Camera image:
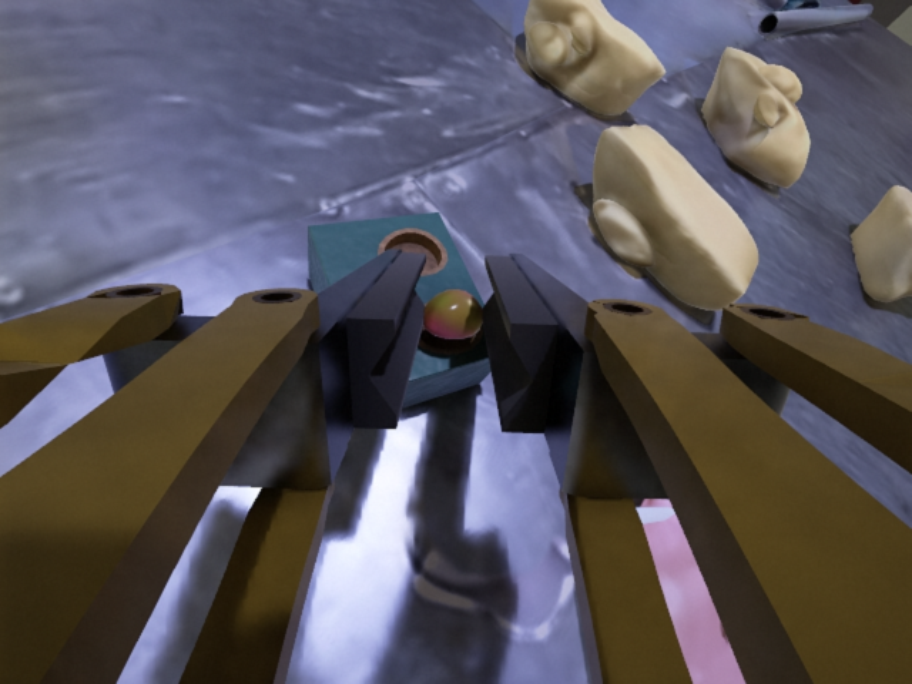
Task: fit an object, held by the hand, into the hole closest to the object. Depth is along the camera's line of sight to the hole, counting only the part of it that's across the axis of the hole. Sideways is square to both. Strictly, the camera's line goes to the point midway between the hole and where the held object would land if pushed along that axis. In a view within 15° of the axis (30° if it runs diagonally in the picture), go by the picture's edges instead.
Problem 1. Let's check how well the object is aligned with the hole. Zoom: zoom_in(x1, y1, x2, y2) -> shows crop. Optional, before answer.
zoom_in(360, 270, 510, 420)
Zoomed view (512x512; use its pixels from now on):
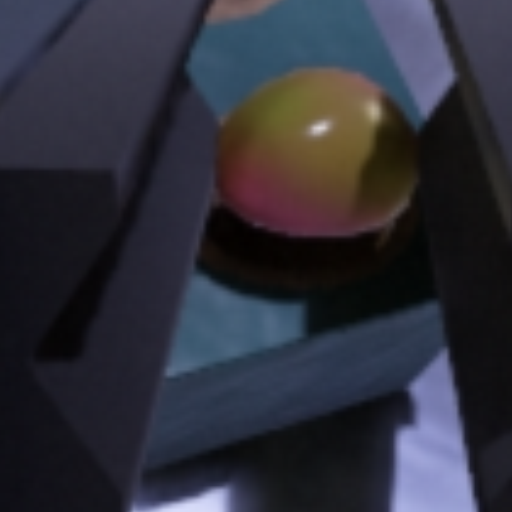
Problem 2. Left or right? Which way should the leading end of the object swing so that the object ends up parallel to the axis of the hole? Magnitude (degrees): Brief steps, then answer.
Leading end at x=309, y=171
10 mm back along its center line: x=339, y=115
If it were straight, that would be at x=340, y=116
The difference has a component of 1.2 px left
At about 11.23 px/mm, that's 1.2 / 11.23 = 0.1 mm
Its tail end leans asin(0.1 / 10) = 1° that way, so its leading end points right
=> Left, 1°
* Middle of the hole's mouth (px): x=295, y=196
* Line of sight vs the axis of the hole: 34°
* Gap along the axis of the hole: 9.1 mm
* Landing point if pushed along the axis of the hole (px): x=283, y=216
